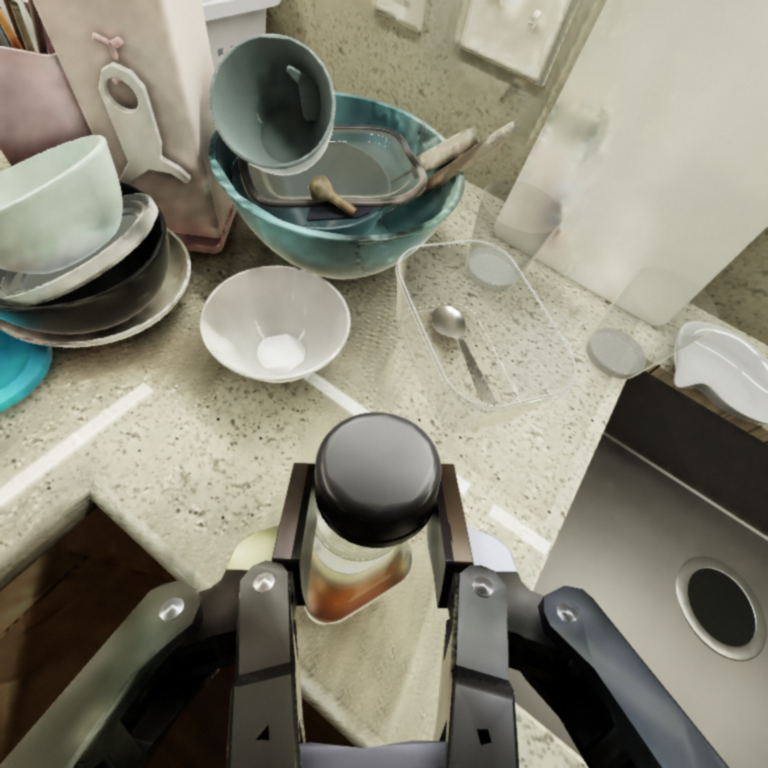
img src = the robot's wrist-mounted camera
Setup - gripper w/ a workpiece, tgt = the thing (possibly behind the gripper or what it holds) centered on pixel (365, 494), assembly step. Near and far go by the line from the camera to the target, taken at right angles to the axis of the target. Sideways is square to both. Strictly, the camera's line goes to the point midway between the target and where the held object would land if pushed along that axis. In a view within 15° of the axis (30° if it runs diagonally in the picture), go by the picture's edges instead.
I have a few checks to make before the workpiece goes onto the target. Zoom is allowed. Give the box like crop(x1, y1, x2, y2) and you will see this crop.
crop(260, 380, 490, 610)
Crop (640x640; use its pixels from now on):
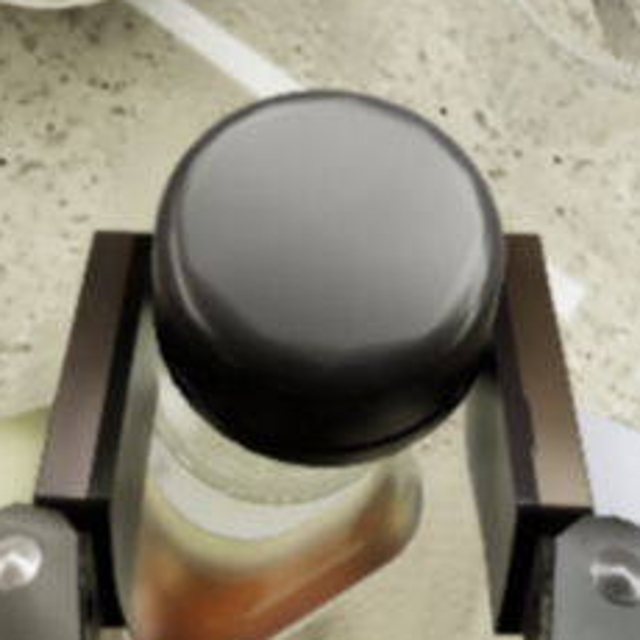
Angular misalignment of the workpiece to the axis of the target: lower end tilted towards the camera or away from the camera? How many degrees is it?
11 degrees towards
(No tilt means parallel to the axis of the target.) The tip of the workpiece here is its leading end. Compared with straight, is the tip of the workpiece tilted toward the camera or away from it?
The tip is tilted 11° toward the camera.
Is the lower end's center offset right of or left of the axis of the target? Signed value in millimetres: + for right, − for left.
2
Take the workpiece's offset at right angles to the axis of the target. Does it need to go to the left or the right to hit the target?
left
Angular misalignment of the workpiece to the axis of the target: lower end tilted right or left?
Right
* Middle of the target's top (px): [294, 318]
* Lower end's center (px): [322, 295]
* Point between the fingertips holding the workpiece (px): [321, 280]
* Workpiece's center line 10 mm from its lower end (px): [326, 248]
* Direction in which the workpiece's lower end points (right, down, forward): [-0.06, 0.70, 0.71]
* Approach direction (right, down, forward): [-0.15, 0.51, 0.85]
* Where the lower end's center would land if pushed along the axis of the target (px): [312, 318]
